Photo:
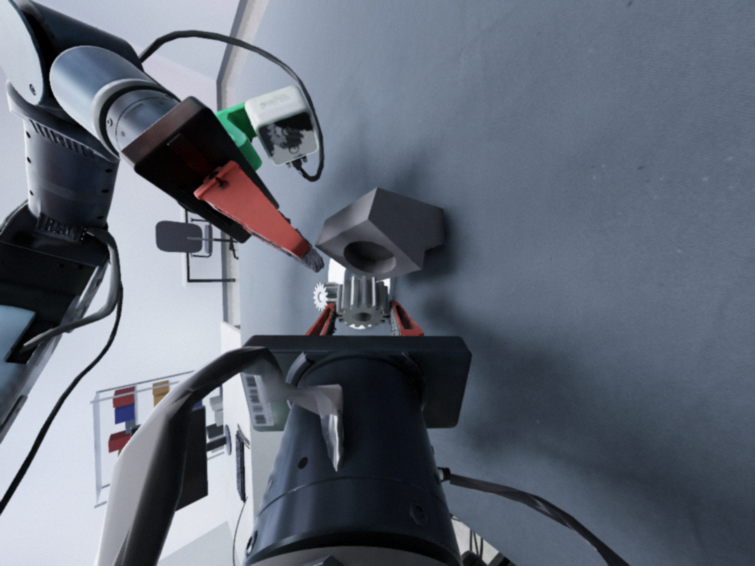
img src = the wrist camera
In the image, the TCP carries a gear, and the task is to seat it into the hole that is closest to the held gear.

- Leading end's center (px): [363, 289]
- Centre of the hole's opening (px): [369, 258]
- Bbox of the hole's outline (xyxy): [343, 240, 395, 273]
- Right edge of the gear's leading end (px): [387, 291]
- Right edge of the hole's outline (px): [395, 265]
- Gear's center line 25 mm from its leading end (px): [362, 316]
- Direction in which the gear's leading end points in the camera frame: [-0.02, -0.83, 0.55]
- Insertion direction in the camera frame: [0.20, -0.85, 0.48]
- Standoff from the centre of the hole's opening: 23.0 mm
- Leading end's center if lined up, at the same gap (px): [363, 282]
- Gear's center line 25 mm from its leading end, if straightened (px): [355, 317]
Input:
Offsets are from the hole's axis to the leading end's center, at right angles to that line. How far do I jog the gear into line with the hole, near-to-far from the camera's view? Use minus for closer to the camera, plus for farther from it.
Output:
-13.3 mm
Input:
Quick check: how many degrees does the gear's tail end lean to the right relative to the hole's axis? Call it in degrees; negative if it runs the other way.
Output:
+11.9
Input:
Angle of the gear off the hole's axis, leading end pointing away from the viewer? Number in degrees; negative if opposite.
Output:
+6.2
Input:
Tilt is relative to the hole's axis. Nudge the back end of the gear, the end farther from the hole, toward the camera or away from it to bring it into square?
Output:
Away from it
